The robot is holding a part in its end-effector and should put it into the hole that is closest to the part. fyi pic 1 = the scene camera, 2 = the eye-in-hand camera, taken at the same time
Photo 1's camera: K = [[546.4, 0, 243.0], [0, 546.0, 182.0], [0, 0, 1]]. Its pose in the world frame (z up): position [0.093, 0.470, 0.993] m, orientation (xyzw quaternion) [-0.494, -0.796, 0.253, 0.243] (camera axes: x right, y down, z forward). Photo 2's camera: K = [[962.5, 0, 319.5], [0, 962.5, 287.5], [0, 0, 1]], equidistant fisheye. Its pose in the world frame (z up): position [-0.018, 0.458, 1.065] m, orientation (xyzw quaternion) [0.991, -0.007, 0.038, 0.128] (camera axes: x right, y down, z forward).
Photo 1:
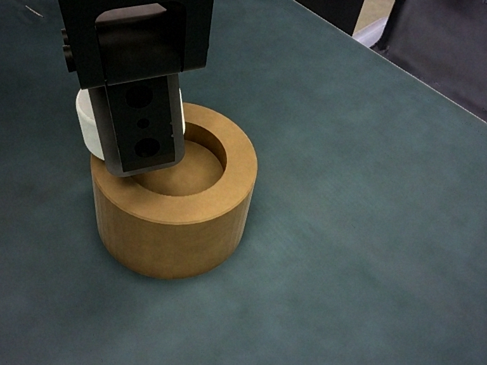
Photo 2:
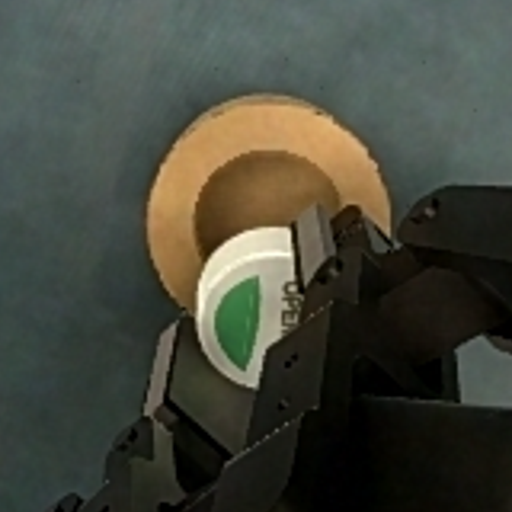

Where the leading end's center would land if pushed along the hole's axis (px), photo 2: [271, 291]
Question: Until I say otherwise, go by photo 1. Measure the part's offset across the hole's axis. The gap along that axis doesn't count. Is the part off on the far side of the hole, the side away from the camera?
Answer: Yes
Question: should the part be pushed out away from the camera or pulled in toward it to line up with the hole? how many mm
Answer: pulled in toward the camera, 7 mm
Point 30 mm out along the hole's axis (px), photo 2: [273, 257]
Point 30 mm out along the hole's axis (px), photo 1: [180, 81]
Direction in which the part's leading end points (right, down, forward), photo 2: [-0.07, -0.39, 0.92]
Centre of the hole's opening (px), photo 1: [175, 156]
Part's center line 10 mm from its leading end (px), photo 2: [273, 316]
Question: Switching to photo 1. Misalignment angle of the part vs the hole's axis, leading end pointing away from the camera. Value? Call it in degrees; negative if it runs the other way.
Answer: -4.2
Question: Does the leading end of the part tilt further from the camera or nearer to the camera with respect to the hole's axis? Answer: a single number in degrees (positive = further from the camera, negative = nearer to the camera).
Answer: -4.2
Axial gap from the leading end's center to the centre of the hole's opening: 4 mm
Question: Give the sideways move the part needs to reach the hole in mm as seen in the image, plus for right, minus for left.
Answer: +13 mm
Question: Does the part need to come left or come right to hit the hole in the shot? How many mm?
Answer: Right, 13 mm
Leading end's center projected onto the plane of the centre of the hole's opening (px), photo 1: [135, 139]
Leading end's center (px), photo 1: [134, 130]
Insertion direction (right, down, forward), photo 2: [-0.08, -0.25, 0.96]
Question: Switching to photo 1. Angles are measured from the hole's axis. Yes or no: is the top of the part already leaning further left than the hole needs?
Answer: yes
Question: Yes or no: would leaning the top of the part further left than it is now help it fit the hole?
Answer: no
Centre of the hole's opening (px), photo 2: [269, 225]
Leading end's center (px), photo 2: [272, 296]
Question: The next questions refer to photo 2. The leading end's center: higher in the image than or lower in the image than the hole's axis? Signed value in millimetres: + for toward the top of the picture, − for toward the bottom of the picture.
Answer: -14
